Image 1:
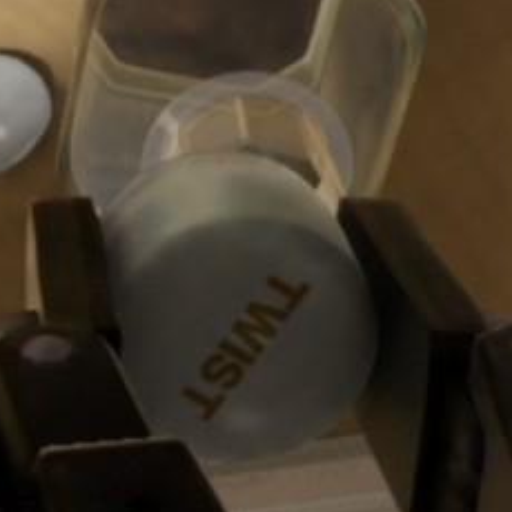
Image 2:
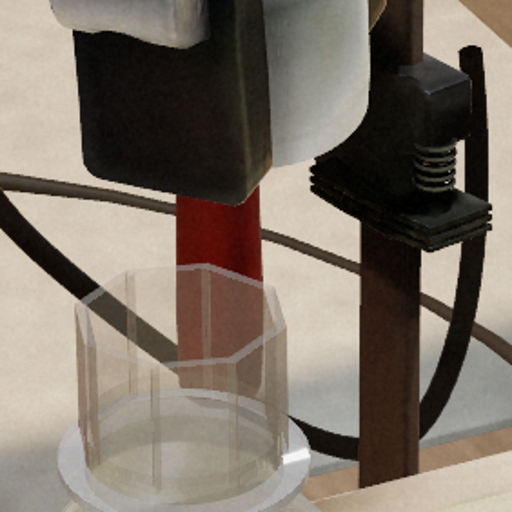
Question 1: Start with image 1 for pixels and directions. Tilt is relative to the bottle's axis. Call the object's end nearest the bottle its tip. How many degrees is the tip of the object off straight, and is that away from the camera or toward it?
3°, away from the camera
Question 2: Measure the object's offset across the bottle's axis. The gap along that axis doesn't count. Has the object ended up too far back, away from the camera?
No
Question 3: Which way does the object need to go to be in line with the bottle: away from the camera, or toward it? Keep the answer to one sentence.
It needs to go away from the camera.
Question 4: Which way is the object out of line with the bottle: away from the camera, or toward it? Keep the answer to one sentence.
It is out of line toward the camera.
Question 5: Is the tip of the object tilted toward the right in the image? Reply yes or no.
no
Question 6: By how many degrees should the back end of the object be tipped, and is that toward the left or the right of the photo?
6°, toward the left.
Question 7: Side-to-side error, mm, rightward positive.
-6.4 mm
